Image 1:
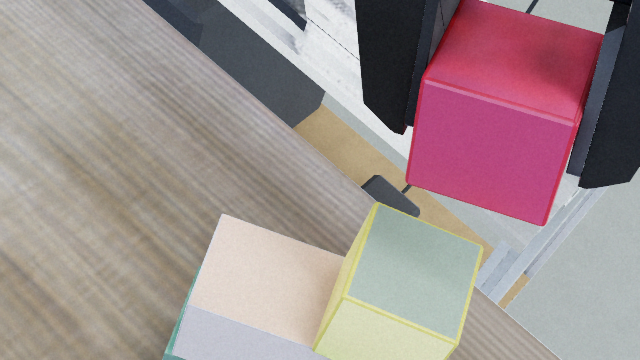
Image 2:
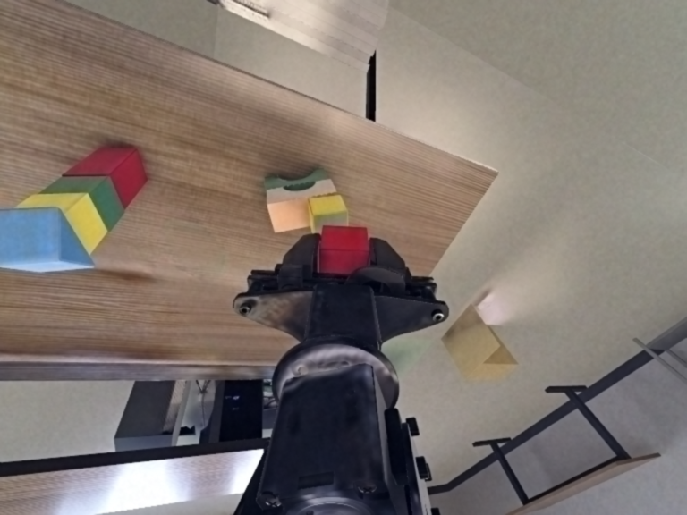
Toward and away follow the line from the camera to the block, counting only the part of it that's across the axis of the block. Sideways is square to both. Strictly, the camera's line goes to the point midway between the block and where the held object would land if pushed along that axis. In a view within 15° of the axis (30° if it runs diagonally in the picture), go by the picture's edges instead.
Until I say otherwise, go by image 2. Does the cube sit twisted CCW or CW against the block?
It sits twisted 5° CW.

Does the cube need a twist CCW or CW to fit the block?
It needs a 5° twist CCW.

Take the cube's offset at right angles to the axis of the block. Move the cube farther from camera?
Yes

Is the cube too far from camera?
No

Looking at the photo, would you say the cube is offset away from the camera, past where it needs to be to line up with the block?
No

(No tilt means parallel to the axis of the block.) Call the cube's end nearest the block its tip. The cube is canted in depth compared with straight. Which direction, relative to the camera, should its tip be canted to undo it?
Toward the camera

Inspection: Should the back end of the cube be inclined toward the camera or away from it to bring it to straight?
The back end should be inclined 7° away from the camera.

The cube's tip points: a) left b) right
b

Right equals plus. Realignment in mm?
-5.2 mm

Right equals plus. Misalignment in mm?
5.2 mm

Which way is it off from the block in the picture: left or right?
Right
